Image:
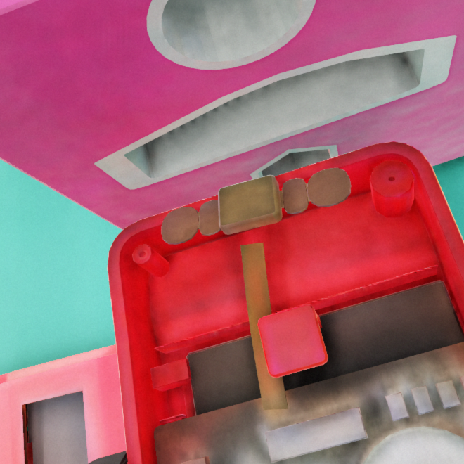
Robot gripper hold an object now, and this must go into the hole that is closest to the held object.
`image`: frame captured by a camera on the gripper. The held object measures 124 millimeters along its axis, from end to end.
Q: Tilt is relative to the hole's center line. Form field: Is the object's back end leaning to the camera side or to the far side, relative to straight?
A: The back end leans 7° to the camera side.
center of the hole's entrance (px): (273, 112)
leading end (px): (259, 191)
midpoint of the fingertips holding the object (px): (328, 461)
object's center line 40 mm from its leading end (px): (314, 403)
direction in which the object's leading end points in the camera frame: [-0.22, -0.86, 0.47]
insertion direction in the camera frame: [-0.26, -0.90, 0.36]
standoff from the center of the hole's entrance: 15.8 mm
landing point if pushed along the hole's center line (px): (239, 122)
